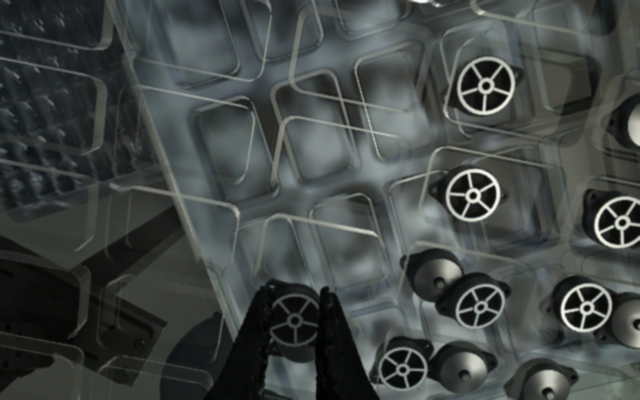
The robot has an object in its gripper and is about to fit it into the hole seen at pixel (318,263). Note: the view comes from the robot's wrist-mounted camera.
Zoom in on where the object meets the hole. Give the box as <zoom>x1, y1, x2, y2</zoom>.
<zoom>160, 120, 440, 400</zoom>
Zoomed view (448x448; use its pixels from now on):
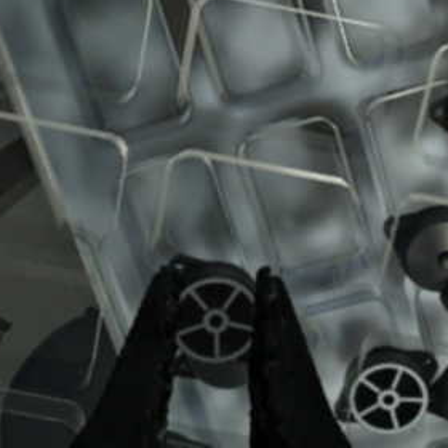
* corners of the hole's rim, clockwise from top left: (164,150), (367,189), (339,306), (144,269)
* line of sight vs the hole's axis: 20 deg
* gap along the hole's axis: 8.7 mm

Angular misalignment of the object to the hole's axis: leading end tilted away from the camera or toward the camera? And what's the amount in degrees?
2 deg away
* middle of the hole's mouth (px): (253,230)

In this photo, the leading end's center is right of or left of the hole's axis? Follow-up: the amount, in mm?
5.7 mm left

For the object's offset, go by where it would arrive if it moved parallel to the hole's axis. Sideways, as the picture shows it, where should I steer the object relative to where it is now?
Further right
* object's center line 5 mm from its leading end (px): (215,317)
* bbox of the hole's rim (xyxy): [144, 150, 367, 306]

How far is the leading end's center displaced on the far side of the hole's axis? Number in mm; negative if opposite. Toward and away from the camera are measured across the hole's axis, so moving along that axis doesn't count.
+13.9
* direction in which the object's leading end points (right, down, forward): [-0.08, -0.18, 0.98]
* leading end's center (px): (215,306)

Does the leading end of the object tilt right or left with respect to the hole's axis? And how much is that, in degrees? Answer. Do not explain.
6 deg left

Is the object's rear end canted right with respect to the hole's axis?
yes
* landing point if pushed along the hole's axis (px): (218,287)
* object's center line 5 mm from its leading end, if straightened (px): (212,318)
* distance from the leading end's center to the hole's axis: 15.0 mm
